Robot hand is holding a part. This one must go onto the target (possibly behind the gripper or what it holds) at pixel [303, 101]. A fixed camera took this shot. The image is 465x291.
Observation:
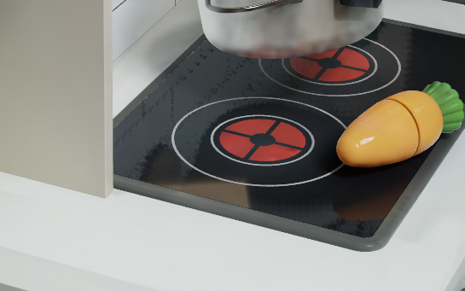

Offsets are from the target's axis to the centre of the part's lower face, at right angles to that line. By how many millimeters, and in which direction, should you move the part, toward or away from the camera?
9.8 mm toward the camera
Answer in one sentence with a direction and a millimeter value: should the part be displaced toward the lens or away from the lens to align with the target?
It should be displaced 9.8 mm toward the lens.
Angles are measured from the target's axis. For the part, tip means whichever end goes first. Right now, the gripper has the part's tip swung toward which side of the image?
Right
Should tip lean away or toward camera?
away
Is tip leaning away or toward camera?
toward
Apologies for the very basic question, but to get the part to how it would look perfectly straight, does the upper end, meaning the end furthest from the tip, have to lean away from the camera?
No
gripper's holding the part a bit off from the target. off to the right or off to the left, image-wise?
to the left
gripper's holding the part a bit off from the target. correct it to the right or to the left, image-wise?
to the right
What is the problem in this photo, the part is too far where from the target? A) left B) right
A
